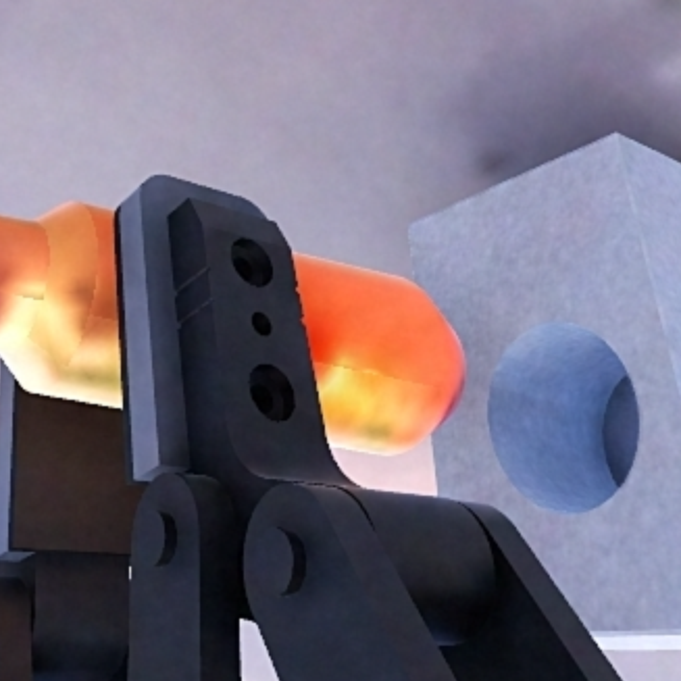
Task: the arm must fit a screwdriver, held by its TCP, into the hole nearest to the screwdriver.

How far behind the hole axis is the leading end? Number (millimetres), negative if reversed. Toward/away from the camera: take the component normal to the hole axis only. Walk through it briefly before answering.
Leading end at [426, 371], hole at [557, 413]
Gap along the axis ≈ 21.3 mm
Pushed straight in, it lands at [508, 392]
Its miss has a component of 52.3 px away from the viewer
Scale that way ≈ 4.77 px/mm
Offset = 52.3 / 4.77 = 11.0 mm
Answer: 11.0
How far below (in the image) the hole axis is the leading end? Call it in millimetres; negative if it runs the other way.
-1.6
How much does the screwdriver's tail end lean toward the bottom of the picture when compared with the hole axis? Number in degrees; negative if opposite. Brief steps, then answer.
Leading end at [426, 371]
50 mm back along its center line: [187, 318]
If it were straight, that would be at [188, 311]
The difference has a component of 6.7 px toward the bottom of the picture
At about 7.03 px/mm, that's 6.7 / 7.03 = 1.0 mm
Its tail end leans asin(1.0 / 50) = 1° that way, so its leading end points toward the top of the picture
Answer: 1
